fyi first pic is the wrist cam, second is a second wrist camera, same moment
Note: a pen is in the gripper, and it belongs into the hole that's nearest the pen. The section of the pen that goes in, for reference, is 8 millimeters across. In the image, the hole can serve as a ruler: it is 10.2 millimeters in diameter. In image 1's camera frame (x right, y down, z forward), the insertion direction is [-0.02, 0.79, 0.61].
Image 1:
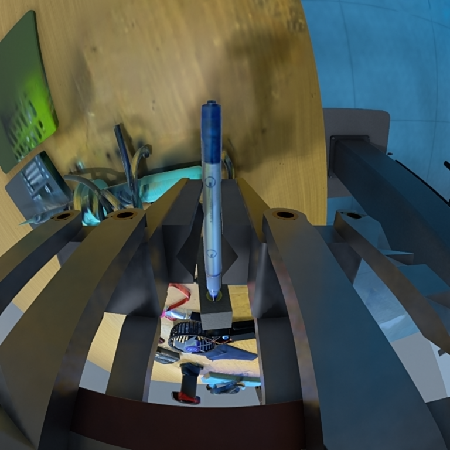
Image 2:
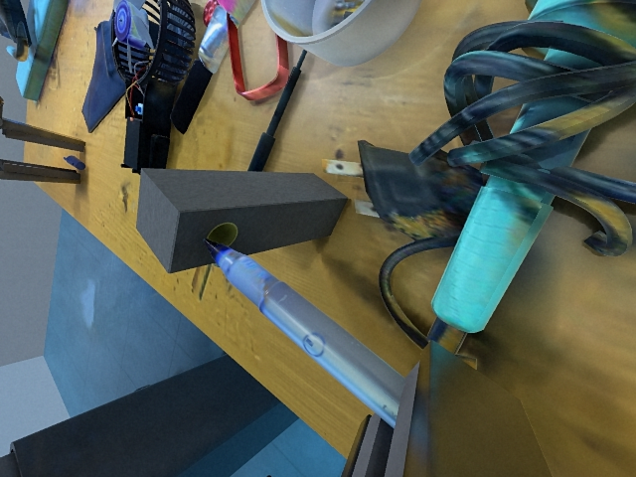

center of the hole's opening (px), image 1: (214, 295)
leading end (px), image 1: (214, 302)
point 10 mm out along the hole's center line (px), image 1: (213, 286)
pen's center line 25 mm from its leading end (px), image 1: (213, 275)
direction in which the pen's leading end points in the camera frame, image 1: [-0.01, 0.89, 0.46]
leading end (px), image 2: (203, 239)
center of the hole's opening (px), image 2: (222, 237)
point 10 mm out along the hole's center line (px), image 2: (239, 255)
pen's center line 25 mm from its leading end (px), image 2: (263, 289)
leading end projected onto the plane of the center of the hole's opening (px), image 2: (203, 238)
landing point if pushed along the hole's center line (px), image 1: (214, 302)
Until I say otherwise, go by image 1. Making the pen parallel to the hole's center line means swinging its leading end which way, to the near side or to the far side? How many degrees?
10° to the far side
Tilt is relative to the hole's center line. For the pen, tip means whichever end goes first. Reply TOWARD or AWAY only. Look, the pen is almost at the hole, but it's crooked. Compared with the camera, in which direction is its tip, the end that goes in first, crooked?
TOWARD
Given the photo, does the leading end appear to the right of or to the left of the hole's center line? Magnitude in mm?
0.0 mm
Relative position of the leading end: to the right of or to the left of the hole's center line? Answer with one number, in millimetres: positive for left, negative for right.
0.0
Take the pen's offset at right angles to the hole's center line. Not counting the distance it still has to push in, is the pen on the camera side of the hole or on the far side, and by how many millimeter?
On the camera side, 6.6 mm.
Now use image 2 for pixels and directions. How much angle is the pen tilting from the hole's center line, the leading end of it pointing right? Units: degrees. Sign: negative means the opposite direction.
-7
